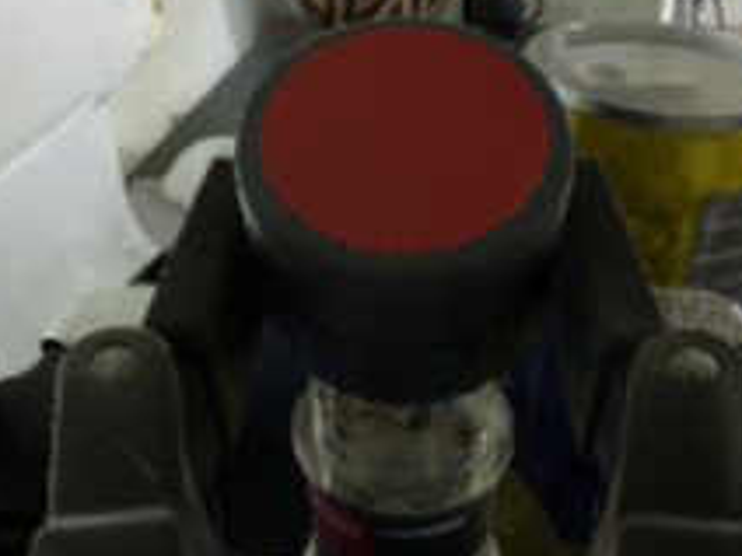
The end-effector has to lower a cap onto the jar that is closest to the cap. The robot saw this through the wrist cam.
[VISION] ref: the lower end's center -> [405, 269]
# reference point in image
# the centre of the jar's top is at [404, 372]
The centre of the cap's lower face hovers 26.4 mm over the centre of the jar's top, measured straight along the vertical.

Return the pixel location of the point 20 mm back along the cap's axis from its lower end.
[404, 194]
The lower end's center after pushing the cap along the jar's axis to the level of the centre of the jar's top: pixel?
[404, 395]
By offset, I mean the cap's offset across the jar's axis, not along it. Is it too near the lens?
Yes
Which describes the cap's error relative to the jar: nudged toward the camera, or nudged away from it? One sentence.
It's nudged toward the camera.
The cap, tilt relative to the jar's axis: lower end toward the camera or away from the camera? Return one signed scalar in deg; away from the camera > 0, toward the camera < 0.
25.6
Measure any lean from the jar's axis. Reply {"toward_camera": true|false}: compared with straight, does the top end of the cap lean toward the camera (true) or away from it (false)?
{"toward_camera": true}
